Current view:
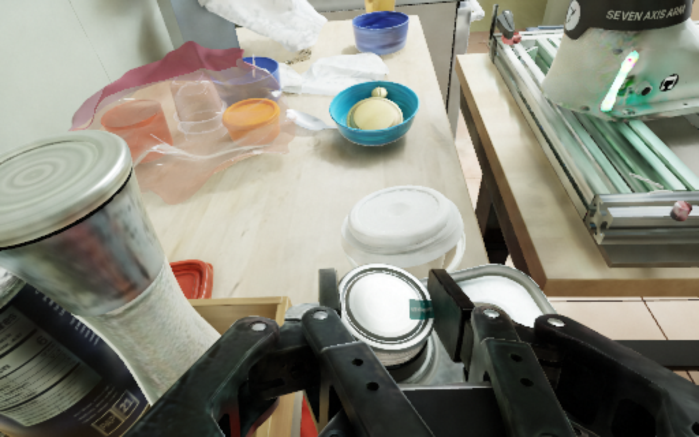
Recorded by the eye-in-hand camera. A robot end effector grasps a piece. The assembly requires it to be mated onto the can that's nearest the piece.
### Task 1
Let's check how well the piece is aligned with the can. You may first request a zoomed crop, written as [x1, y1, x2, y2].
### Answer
[280, 240, 460, 420]
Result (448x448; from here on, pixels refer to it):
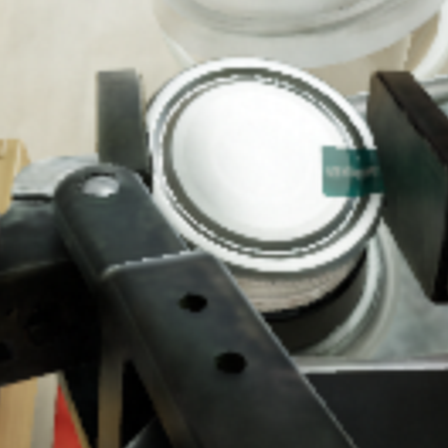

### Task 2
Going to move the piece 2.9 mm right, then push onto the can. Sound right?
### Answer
Not yet. Swing the piece's tail end 12.4 deg left, pivoting on its bottom. Then make that move, and guide it straight on.
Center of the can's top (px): (264, 222)
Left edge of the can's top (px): (159, 223)
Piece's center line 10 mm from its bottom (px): (258, 165)
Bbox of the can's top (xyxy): [159, 135, 370, 324]
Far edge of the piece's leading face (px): (244, 97)
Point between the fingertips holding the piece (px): (250, 120)
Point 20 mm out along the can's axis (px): (262, 159)
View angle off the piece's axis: 33.2 deg
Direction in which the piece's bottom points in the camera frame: [-0.14, 0.71, 0.69]
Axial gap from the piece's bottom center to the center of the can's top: 9.5 mm
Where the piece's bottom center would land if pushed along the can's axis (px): (248, 225)
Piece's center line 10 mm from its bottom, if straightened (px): (245, 164)
